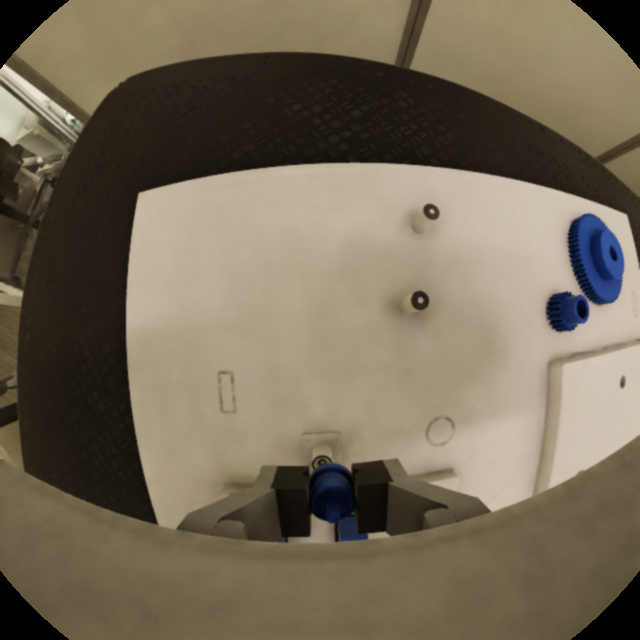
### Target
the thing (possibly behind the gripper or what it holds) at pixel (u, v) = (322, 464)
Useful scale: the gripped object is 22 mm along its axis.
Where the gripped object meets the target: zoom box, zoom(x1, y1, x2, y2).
zoom(250, 430, 380, 560)
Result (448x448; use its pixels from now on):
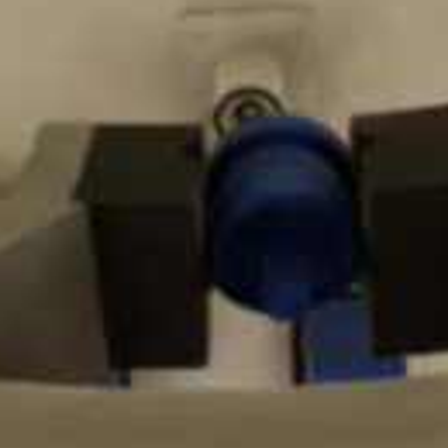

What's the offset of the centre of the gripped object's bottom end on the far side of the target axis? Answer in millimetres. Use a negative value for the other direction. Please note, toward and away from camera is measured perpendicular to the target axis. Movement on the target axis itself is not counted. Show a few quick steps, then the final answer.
Leading end at x=279, y=176, target at x=249, y=120
Gap along the axis ≈ 20.2 mm
Pushed straight on, it lands at x=274, y=95
Its miss has a component of 24.6 px closer to the camera
Scale that way ≈ 7.45 px/mm
Offset = 24.6 / 7.45 = 3.3 mm
Final answer: -3.3

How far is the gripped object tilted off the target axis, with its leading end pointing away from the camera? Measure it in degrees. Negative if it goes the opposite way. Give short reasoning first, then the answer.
Leading end at x=279, y=176
20 mm back along its center line: x=286, y=292
If it were straight, that would be at x=286, y=292
The difference has a component of 0.4 px farther from the camera
At about 9.53 px/mm, that's 0.4 / 9.53 = 0.0 mm
Its rear end leans asin(0.0 / 20) = 0° that way
Final answer: 0

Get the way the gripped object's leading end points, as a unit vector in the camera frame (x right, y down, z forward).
[0.01, 0.06, 1.00]

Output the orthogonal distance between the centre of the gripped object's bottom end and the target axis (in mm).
4.5
